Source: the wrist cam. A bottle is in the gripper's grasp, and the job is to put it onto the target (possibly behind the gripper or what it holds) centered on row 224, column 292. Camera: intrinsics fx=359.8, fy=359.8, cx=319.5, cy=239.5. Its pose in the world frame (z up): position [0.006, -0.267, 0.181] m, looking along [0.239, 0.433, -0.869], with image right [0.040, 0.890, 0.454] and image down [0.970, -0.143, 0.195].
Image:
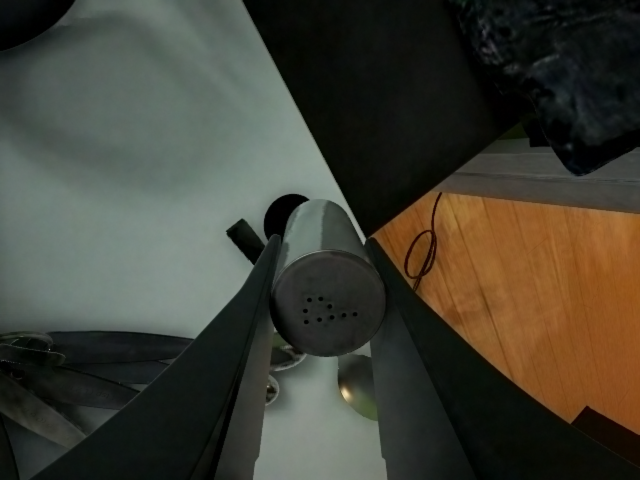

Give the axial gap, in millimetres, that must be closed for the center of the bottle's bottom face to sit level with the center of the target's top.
27.6 mm

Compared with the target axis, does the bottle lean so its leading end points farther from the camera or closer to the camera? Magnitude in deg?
Farther, 22°

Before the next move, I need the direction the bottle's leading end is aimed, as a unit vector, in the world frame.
[-0.04, 0.42, -0.90]

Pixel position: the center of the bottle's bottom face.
[319, 232]

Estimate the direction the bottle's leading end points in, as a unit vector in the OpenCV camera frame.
[-0.03, -0.28, 0.96]

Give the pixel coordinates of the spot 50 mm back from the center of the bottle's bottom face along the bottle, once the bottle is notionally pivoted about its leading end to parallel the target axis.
[381, 256]

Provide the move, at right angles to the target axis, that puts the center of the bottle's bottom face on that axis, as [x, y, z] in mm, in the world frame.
[0.3, -2.0, 0.0]

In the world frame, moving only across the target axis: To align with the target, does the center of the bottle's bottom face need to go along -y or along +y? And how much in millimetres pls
-y, 2.0 mm

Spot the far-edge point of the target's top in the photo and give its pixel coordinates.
[317, 233]

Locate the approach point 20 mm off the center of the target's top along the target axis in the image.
[308, 230]

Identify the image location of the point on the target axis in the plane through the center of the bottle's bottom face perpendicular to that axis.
[315, 233]

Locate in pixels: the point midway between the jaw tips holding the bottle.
[320, 241]
